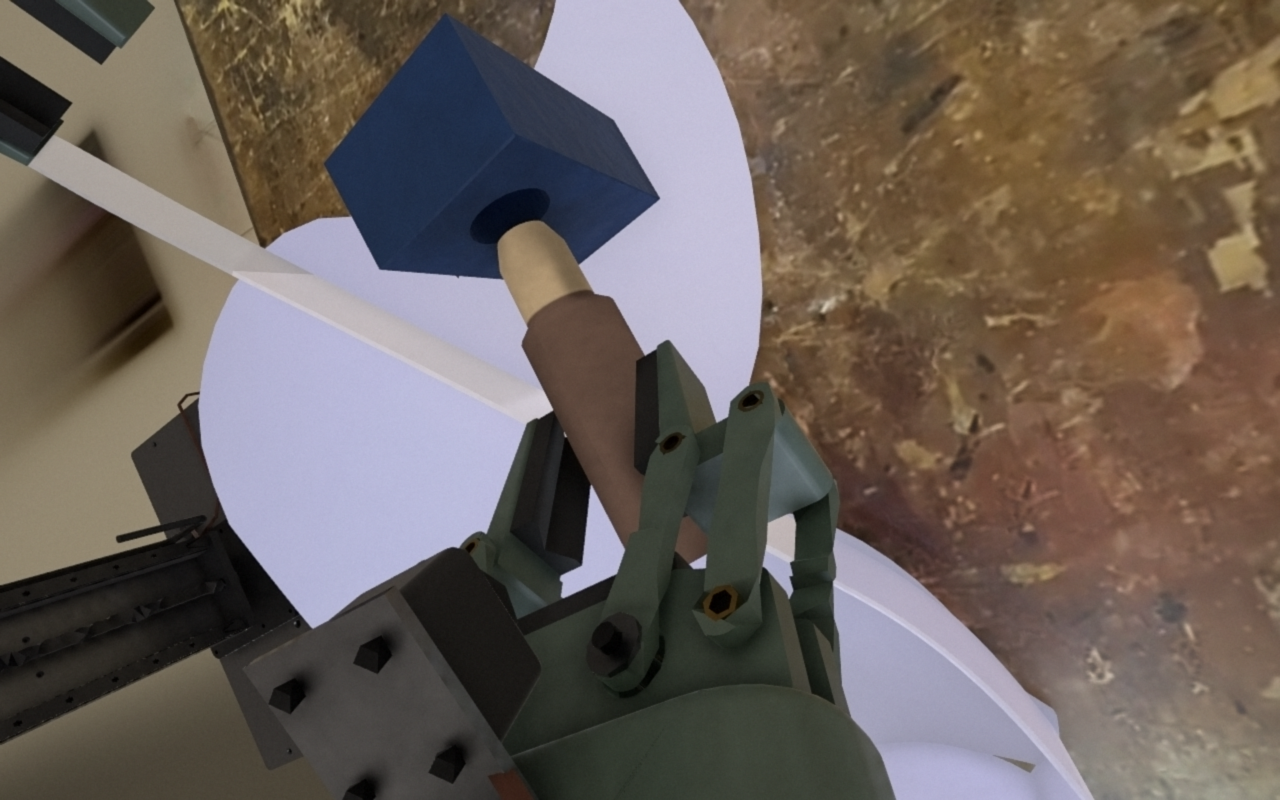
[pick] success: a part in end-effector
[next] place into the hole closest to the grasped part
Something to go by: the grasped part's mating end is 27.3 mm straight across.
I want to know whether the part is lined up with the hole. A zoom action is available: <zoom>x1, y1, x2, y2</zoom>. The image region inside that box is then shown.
<zoom>340, 140, 770, 570</zoom>
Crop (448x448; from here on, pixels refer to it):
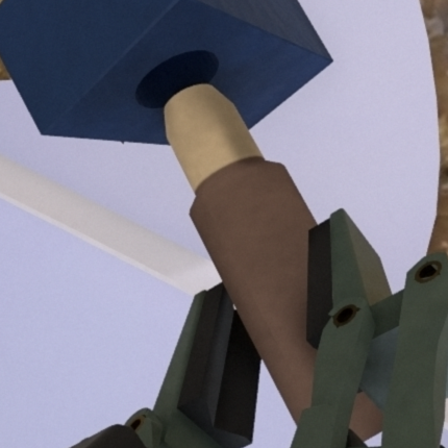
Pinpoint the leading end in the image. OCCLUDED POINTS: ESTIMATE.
(188, 98)
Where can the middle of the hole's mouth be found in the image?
(177, 80)
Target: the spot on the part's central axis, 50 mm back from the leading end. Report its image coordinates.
(259, 232)
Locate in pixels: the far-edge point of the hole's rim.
(188, 98)
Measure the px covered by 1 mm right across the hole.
3.2
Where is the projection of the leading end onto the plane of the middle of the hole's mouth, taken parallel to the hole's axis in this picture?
(184, 92)
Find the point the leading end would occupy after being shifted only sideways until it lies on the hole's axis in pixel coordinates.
(181, 87)
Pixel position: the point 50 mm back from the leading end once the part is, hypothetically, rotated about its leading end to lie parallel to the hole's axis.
(262, 231)
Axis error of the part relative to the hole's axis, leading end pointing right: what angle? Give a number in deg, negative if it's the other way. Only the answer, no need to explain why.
1
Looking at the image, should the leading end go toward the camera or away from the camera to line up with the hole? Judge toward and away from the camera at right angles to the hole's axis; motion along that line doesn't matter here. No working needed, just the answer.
toward
